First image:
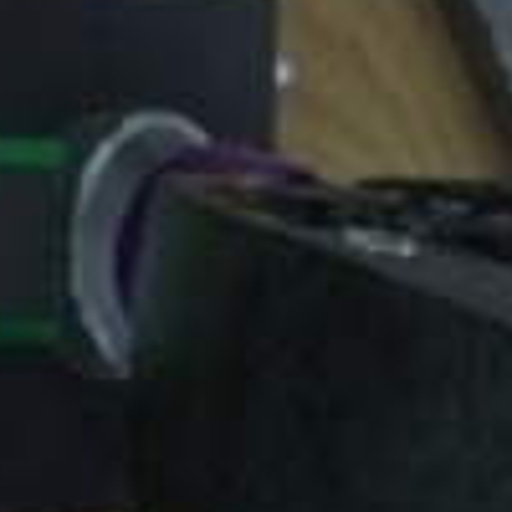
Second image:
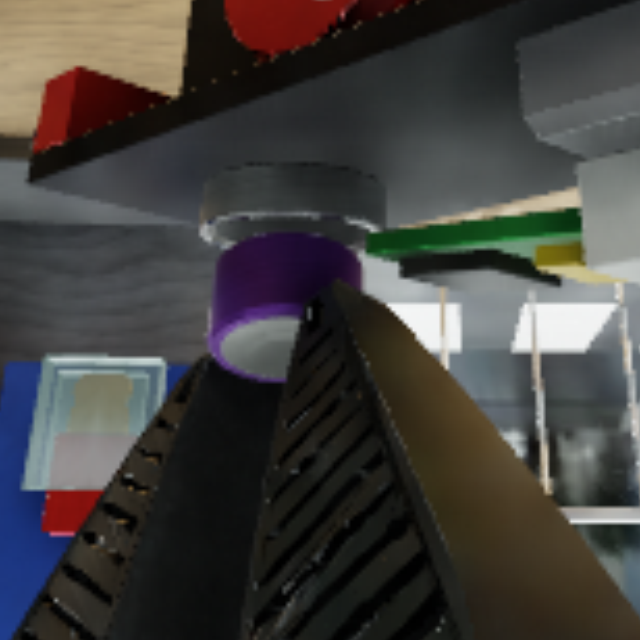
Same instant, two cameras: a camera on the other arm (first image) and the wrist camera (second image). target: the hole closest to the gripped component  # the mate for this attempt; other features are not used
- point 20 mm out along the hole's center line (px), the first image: [352, 247]
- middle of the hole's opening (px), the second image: [293, 236]
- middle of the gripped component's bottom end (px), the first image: [195, 247]
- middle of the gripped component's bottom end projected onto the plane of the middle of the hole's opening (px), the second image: [291, 236]
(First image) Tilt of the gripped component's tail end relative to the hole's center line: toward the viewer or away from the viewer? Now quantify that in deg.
toward, 15 deg
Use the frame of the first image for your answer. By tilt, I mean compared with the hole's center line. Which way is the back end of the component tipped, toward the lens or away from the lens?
Toward the lens
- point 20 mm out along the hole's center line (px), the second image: [283, 417]
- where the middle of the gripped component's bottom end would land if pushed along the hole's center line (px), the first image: [160, 246]
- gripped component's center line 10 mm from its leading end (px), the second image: [285, 349]
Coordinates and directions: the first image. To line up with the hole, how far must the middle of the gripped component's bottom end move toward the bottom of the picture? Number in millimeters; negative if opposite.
0
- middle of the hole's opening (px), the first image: [158, 245]
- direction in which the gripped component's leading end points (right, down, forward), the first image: [-0.48, -0.30, 0.82]
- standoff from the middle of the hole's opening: 4 mm
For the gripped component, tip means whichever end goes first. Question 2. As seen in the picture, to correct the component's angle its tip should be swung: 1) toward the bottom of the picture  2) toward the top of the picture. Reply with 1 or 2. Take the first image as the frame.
1
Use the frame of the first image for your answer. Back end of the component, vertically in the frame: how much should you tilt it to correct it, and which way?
12°, up
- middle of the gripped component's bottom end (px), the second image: [289, 268]
